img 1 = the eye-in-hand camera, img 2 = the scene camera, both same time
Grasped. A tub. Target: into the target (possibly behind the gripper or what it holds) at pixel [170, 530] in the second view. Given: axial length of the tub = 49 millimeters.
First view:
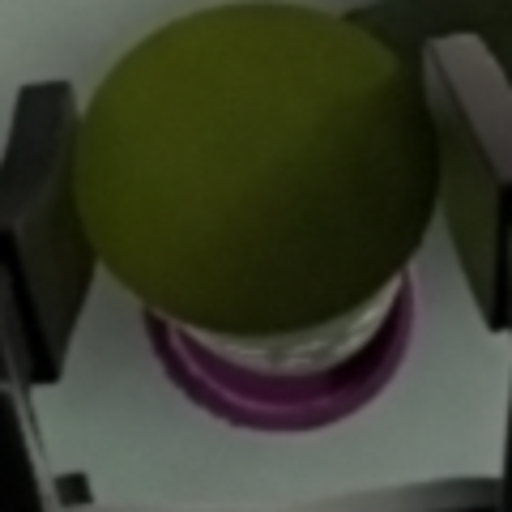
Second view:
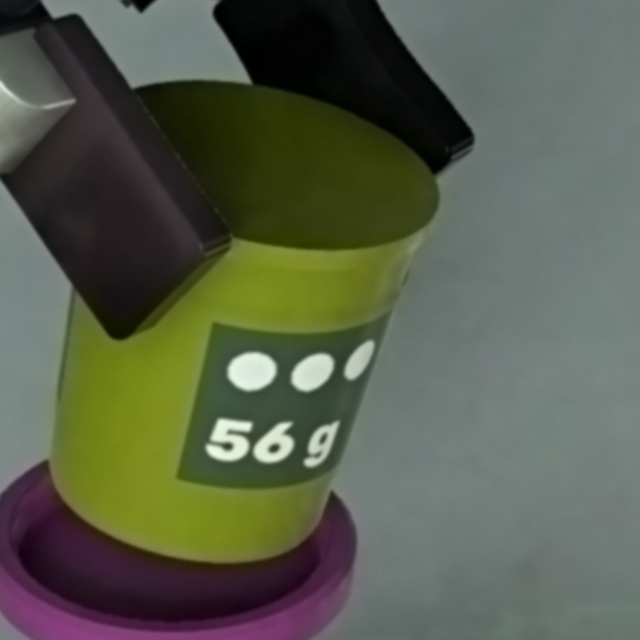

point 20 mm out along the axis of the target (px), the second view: (171, 404)
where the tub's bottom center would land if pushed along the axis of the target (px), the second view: (183, 535)
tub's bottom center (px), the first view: (285, 273)
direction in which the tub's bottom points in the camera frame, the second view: [-0.20, 0.85, 0.49]

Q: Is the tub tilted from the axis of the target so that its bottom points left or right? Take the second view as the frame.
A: left

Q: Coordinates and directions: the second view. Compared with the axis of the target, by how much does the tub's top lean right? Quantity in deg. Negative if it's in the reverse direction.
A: +10
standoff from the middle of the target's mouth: 6.9 mm

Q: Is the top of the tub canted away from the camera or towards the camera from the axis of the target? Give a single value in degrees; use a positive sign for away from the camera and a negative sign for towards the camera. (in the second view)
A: +4

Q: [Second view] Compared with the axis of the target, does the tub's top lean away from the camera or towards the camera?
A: away
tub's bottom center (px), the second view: (183, 493)

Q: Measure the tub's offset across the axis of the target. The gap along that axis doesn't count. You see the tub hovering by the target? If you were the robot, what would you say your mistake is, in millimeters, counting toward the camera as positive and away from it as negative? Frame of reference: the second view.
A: +1.3 mm

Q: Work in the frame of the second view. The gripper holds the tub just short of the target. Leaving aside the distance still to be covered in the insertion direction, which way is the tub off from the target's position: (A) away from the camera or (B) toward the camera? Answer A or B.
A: B
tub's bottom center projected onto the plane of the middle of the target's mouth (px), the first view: (280, 281)
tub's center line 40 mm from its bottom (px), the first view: (273, 182)
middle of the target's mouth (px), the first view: (282, 293)
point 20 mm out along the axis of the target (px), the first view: (299, 267)
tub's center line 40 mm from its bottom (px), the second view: (242, 230)

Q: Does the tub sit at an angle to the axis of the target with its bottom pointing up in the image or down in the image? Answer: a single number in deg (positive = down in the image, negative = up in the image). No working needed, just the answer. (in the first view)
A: +5

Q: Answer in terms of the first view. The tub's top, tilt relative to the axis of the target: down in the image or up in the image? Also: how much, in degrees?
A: up, 5°
